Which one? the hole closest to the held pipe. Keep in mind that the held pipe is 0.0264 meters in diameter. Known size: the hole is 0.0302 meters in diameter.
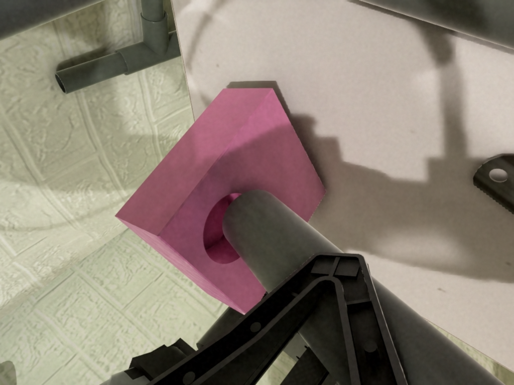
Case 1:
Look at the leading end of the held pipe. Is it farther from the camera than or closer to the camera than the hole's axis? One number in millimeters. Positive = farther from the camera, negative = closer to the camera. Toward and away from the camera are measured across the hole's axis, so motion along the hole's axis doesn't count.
+2.7
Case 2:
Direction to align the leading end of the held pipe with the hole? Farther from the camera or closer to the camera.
Closer
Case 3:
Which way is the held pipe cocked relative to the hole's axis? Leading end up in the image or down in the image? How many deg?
Up, 17°
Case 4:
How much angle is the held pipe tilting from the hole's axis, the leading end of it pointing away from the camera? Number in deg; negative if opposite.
+14
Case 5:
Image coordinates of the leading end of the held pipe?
(251, 218)
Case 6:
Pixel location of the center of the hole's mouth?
(231, 228)
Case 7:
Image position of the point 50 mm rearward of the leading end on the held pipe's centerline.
(322, 291)
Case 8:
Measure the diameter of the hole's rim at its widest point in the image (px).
73 px
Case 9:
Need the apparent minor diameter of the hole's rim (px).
50 px
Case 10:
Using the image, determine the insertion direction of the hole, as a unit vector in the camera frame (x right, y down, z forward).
[-0.72, -0.18, 0.67]
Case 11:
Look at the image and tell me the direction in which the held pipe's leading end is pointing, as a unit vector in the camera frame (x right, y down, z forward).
[-0.44, -0.38, 0.81]
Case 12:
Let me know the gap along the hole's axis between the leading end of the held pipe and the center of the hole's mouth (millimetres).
6.4 mm
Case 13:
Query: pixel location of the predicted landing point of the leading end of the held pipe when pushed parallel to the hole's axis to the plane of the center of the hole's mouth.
(241, 215)
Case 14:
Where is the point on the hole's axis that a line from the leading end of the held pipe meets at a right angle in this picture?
(242, 232)
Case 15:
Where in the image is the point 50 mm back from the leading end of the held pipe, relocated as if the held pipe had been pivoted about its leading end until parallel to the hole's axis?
(362, 254)
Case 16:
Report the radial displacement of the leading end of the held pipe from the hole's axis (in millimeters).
7.1 mm
